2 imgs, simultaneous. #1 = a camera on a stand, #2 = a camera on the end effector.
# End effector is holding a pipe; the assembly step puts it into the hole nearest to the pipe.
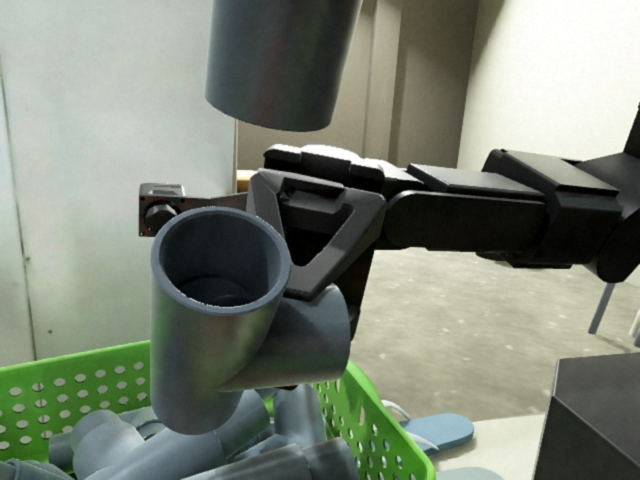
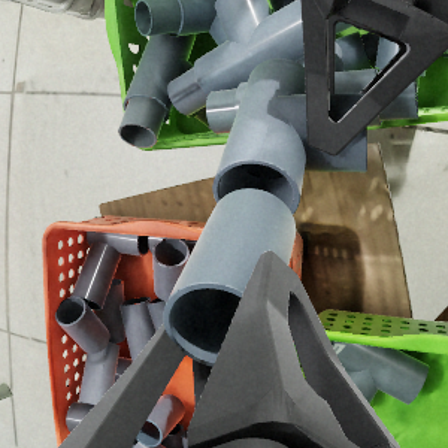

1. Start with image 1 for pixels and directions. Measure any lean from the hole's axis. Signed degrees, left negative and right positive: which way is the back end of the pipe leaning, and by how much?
-2.8°
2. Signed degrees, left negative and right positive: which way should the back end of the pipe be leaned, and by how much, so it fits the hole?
+2.8°
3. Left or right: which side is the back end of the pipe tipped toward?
Left
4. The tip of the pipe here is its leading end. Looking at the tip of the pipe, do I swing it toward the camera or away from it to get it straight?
Away
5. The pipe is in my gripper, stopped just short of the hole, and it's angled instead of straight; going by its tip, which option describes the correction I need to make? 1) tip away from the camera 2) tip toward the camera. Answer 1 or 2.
1
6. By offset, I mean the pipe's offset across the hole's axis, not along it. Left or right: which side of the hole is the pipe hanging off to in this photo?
right
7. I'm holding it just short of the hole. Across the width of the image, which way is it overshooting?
To the right.
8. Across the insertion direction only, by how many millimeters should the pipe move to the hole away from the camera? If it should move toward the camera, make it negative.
-17.5 mm
